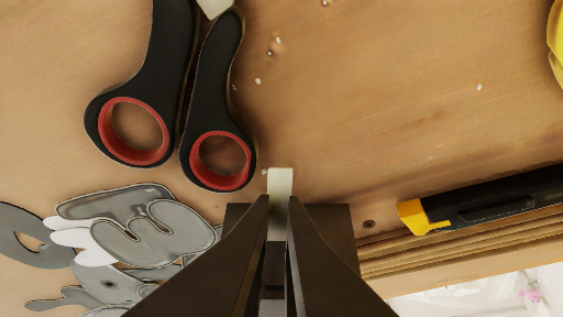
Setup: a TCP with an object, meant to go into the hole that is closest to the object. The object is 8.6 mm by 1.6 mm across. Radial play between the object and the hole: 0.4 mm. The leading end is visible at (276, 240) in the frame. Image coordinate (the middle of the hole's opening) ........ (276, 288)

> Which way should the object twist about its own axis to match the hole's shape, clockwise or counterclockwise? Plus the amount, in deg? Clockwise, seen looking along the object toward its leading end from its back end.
1° clockwise
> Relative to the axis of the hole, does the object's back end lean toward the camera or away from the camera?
Away
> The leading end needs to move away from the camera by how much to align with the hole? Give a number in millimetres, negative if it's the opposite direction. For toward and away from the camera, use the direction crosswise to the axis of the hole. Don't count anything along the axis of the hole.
-8
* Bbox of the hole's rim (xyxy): [263, 284, 288, 291]
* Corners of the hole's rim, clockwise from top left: (264, 284), (288, 285), (288, 291), (263, 290)
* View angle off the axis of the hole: 27°
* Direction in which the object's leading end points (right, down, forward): [-0.04, 0.90, 0.43]
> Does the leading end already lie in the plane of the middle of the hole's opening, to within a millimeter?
No
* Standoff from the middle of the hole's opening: 20 mm
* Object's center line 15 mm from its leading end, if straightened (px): (275, 213)
